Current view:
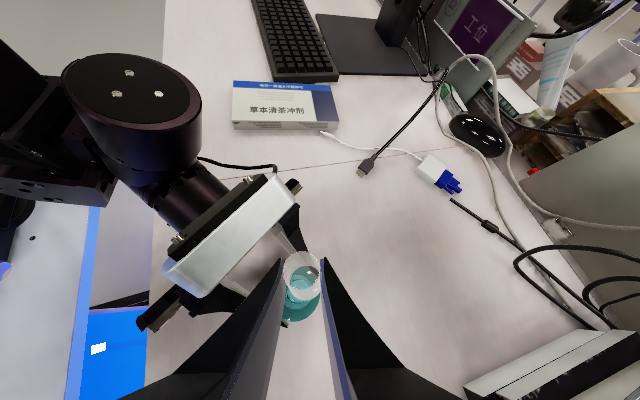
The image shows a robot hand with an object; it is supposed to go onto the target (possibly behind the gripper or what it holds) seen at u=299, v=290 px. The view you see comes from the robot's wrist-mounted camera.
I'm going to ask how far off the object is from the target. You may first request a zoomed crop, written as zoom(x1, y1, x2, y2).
zoom(260, 240, 360, 340)
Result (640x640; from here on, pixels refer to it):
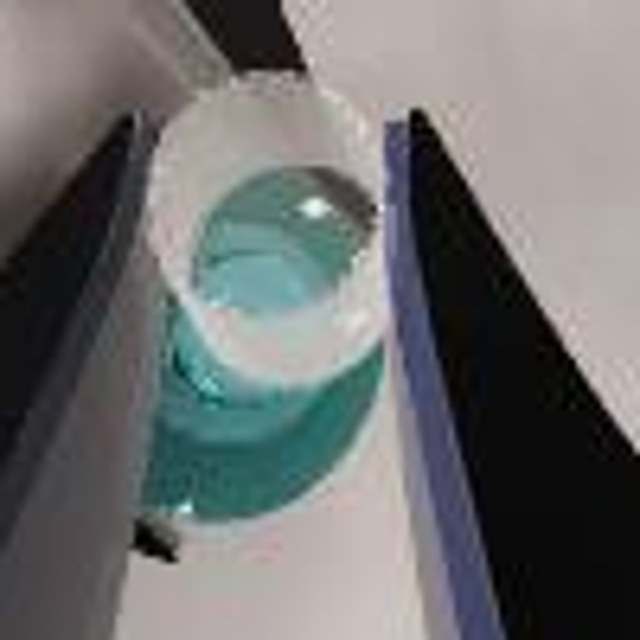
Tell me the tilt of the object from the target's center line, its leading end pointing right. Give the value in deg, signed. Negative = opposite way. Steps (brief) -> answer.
Leading end at (293, 266)
20 mm back along its center line: (271, 205)
If it were straight, that would be at (317, 250)
The difference has a component of 46.5 px left
At about 12.37 px/mm, that's 46.5 / 12.37 = 3.8 mm
Its tail end leans asin(3.8 / 20) = 11° that way, so its leading end points right
Answer: 11
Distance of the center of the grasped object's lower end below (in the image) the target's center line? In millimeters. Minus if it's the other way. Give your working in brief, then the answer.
Leading end at (293, 266), target at (252, 324)
Gap along the axis ≈ 26.1 mm
Pushed straight on, it lands at (271, 281)
Its miss has a component of 43.4 px up in the image
Scale that way ≈ 9.8 px/mm
Offset = 43.4 / 9.8 = 4.4 mm
Answer: -4.4
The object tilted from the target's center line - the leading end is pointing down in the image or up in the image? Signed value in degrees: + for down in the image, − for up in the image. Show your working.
Leading end at (293, 266)
20 mm back along its center line: (271, 205)
If it were straight, that would be at (317, 250)
The difference has a component of 45.3 px up in the image
At about 13.22 px/mm, that's 45.3 / 13.22 = 3.4 mm
Its tail end leans asin(3.4 / 20) = 10° that way, so its leading end points down in the image
Answer: 10
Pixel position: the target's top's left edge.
(184, 324)
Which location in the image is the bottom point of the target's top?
(249, 399)
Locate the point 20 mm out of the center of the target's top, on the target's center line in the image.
(265, 319)
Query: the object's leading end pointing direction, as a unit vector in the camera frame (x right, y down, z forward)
[0.03, 0.58, 0.81]
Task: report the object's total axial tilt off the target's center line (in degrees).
15°
